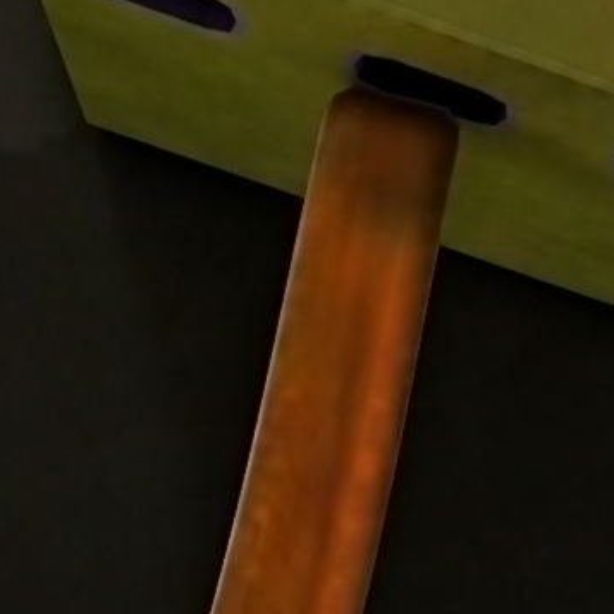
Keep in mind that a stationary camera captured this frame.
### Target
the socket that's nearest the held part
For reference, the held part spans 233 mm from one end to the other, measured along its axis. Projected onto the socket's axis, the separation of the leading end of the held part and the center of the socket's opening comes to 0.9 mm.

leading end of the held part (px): x=397, y=102
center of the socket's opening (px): x=430, y=90
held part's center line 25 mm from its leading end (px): x=316, y=453
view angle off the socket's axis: 75 deg
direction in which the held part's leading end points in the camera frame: [0.19, -0.95, 0.26]
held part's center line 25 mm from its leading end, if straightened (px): x=275, y=444
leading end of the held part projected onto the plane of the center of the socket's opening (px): x=401, y=89
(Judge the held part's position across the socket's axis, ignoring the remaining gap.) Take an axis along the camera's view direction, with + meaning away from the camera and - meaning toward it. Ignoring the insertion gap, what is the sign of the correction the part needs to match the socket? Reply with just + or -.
-
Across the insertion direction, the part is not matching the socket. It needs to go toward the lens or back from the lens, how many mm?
Toward the lens, 2.5 mm.
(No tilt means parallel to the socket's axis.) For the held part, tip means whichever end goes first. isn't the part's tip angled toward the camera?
no
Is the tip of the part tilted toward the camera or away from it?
away
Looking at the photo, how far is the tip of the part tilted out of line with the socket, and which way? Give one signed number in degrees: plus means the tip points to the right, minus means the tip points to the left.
-6°
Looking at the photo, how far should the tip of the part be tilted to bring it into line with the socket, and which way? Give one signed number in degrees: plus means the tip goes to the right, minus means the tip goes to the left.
6°
